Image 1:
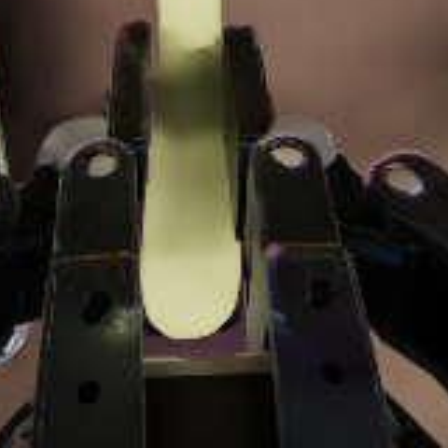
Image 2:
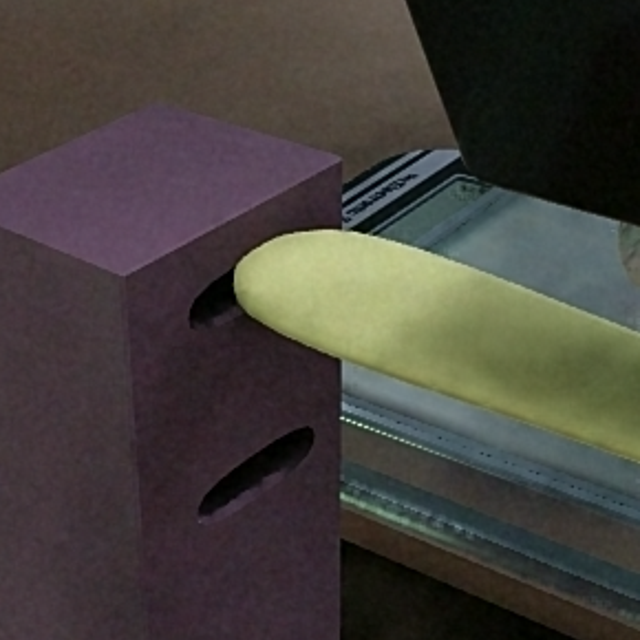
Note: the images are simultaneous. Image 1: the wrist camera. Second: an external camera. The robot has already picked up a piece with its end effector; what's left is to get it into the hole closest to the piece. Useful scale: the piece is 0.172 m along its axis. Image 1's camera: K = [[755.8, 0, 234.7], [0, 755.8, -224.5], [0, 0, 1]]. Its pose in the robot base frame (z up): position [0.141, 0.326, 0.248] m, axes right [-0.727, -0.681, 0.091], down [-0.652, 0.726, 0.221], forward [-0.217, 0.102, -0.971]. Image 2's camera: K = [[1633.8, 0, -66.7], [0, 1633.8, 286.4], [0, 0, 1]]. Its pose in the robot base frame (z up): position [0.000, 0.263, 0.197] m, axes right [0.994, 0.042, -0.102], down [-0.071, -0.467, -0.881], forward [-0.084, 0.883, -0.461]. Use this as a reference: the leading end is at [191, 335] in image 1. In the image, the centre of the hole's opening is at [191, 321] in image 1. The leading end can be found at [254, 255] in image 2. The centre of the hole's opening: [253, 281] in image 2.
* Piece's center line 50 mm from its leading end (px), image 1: [192, 152]
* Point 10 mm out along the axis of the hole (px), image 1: [191, 287]
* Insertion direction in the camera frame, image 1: [-0.02, 0.98, 0.22]
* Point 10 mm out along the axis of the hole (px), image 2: [316, 305]
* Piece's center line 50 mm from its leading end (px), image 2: [626, 395]
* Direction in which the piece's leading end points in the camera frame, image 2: [-0.64, -0.30, 0.71]
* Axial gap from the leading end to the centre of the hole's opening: 0.1 mm
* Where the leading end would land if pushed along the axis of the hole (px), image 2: [253, 255]
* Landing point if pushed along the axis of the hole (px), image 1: [191, 335]

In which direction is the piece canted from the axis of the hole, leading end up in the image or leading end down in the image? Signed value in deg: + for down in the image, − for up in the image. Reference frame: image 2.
-0.4

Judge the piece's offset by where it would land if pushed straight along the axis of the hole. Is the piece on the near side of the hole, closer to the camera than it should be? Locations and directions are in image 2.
Yes

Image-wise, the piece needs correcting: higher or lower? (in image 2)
Lower

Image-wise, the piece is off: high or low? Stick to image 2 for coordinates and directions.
High

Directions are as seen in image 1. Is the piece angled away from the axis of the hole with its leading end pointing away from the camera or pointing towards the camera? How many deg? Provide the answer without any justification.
Towards, 0.4 degrees
